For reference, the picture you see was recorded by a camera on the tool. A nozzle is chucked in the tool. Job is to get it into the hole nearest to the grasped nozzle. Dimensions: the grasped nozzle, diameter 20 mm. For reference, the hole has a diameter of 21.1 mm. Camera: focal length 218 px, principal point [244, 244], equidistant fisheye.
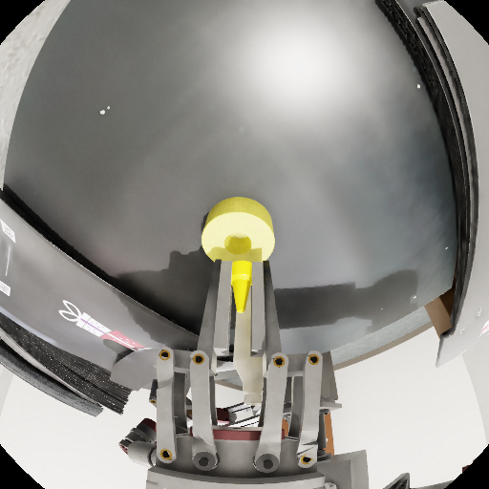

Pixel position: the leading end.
[242, 267]

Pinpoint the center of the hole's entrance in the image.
[237, 244]

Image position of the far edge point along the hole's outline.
[237, 254]

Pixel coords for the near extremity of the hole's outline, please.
[238, 232]

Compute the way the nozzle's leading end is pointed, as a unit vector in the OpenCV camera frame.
[0.02, -0.80, 0.60]

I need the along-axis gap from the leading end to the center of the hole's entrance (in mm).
16.6 mm

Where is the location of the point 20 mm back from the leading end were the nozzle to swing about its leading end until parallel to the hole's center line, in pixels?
[241, 288]

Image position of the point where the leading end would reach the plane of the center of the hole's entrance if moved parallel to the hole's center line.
[242, 252]

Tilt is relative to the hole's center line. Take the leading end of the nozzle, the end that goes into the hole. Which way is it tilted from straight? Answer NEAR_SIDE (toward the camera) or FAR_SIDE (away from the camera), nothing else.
NEAR_SIDE

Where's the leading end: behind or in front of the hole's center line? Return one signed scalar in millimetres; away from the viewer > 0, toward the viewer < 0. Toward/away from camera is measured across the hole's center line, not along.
+7.9

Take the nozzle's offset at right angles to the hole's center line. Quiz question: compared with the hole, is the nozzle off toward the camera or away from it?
Away from it

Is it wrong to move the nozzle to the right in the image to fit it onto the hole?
Yes

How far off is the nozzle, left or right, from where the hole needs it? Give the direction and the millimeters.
4.1 mm right

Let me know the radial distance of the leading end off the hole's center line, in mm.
8.9 mm
